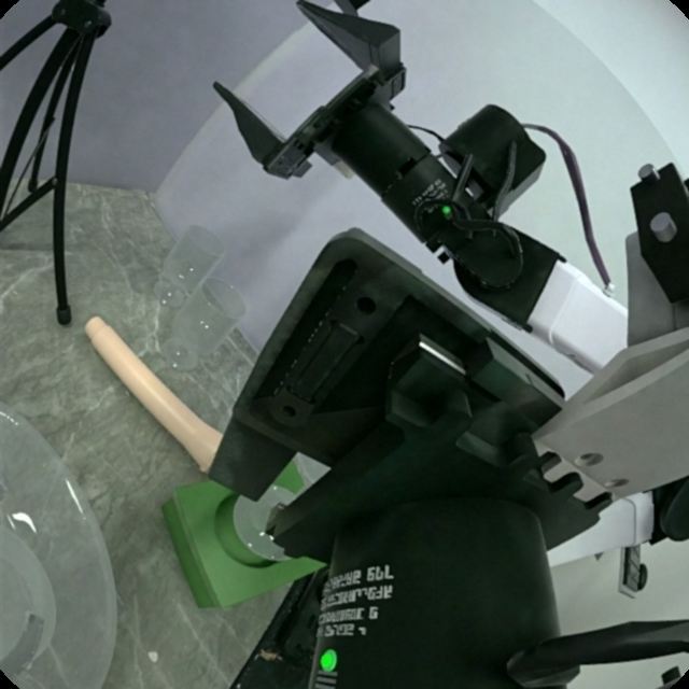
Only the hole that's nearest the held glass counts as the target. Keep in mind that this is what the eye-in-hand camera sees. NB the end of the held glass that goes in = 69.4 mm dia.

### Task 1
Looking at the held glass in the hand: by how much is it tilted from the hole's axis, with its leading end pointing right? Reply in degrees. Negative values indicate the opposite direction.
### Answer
-1.3
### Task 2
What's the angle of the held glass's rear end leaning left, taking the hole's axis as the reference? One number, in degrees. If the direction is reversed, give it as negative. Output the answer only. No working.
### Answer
-1.3
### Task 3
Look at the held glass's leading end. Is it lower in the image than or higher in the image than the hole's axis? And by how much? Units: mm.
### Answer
5.0 mm higher
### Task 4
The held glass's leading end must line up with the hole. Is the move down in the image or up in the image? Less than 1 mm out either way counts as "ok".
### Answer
down
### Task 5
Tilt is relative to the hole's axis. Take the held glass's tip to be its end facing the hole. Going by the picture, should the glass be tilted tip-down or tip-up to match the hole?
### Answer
tip-up
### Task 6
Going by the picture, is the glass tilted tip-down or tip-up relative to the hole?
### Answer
tip-down
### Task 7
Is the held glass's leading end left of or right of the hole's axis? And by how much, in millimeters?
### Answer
11.6 mm right
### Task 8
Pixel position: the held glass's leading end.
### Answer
(273, 522)
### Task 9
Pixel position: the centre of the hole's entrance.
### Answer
(256, 526)
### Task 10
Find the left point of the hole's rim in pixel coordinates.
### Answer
(214, 516)
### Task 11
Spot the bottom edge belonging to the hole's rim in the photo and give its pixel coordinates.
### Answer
(251, 567)
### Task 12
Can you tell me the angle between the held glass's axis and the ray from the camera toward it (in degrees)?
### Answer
29.6
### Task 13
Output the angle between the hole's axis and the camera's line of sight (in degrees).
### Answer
19.7
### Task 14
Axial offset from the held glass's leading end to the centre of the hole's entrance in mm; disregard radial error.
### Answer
Unclear at this size: probably 0 to 27 mm. A closer look would help.
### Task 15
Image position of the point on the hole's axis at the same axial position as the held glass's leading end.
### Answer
(259, 524)
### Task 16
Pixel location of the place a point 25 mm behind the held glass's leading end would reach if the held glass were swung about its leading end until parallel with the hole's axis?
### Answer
(283, 515)
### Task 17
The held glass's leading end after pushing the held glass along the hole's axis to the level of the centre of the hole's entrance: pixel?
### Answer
(270, 523)
